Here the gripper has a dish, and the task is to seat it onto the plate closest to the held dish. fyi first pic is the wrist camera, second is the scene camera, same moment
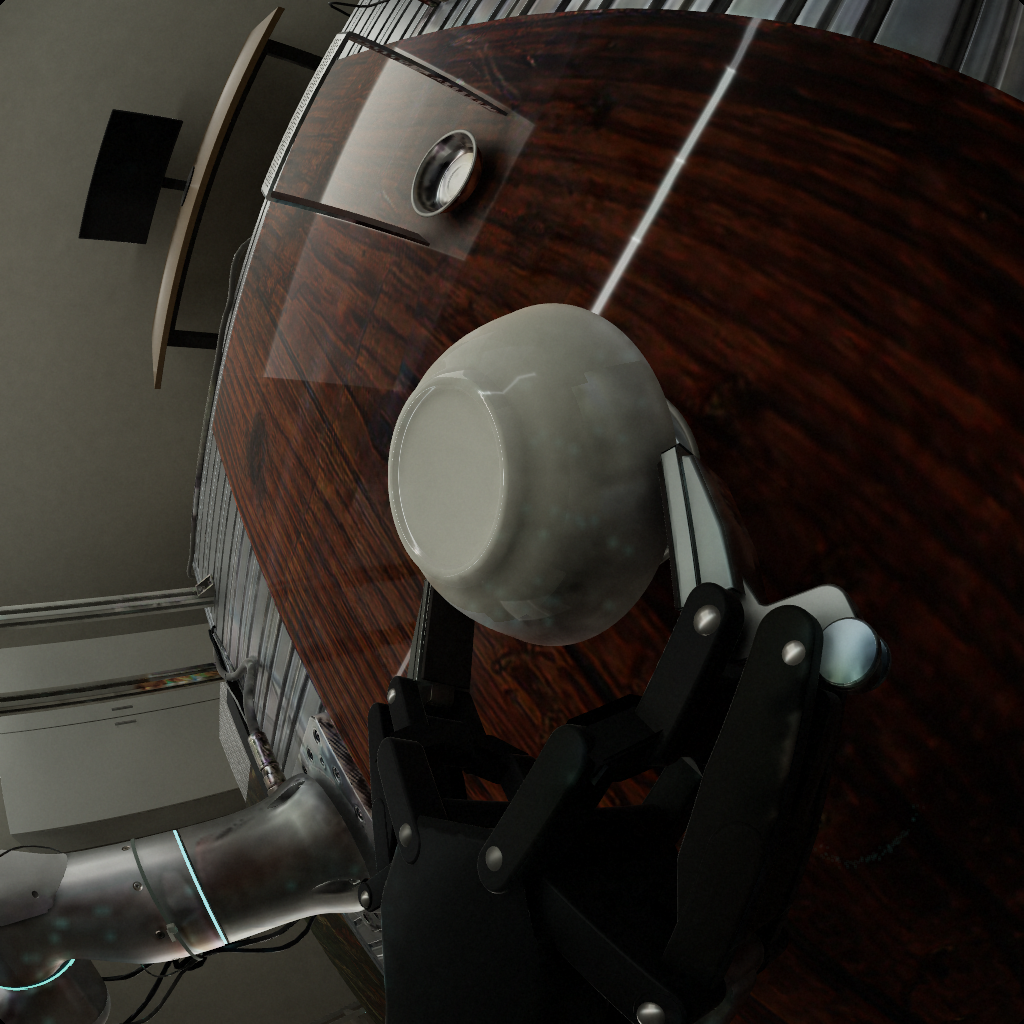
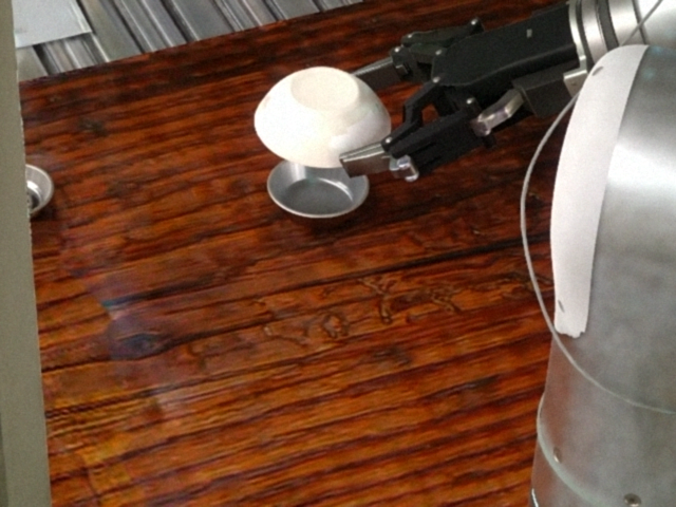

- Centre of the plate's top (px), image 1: (608, 479)
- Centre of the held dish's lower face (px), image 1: (527, 475)
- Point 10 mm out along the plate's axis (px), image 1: (594, 479)
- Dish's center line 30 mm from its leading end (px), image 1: (445, 477)
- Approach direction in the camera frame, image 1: [0.69, -0.05, 0.73]
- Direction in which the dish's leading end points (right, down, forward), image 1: [0.72, -0.06, 0.69]
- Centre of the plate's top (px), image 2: (318, 183)
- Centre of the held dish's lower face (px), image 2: (322, 123)
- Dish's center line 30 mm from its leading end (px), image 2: (323, 91)
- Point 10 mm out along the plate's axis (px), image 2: (318, 173)
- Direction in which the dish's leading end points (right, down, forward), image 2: [-0.03, 0.72, 0.69]
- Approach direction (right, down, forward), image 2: [-0.03, 0.75, 0.66]
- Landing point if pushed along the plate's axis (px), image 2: (320, 179)
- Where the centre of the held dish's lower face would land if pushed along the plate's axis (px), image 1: (620, 476)

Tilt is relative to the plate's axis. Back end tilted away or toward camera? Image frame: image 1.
away

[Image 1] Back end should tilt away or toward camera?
toward

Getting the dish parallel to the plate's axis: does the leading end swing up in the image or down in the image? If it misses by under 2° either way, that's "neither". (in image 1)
neither

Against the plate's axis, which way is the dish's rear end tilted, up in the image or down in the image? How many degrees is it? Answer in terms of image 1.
Down, 1.0°

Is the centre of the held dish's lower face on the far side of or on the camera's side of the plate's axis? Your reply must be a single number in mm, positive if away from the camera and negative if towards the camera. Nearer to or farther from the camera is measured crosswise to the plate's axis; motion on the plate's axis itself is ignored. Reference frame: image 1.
-5.4

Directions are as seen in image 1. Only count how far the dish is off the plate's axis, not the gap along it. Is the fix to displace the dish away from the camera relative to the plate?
Yes

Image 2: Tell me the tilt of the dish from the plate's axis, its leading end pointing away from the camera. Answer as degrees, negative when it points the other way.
+2.7
